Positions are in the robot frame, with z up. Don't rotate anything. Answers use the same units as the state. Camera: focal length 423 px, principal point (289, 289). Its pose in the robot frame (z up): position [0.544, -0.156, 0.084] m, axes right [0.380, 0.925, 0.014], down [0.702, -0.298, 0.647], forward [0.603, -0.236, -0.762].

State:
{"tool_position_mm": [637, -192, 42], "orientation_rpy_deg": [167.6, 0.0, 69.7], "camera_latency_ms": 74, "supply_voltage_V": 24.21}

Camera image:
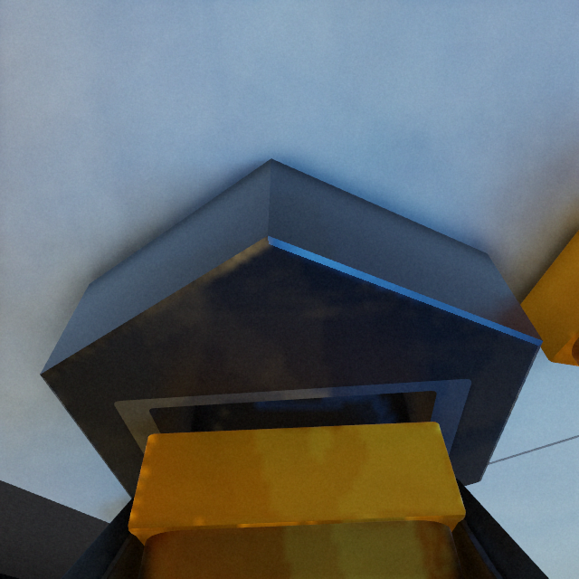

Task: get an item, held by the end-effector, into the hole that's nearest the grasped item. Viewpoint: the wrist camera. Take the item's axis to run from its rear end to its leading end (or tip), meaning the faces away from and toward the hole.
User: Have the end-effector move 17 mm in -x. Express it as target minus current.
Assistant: [-17, 0, 0]
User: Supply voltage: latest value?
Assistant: 24.21 V
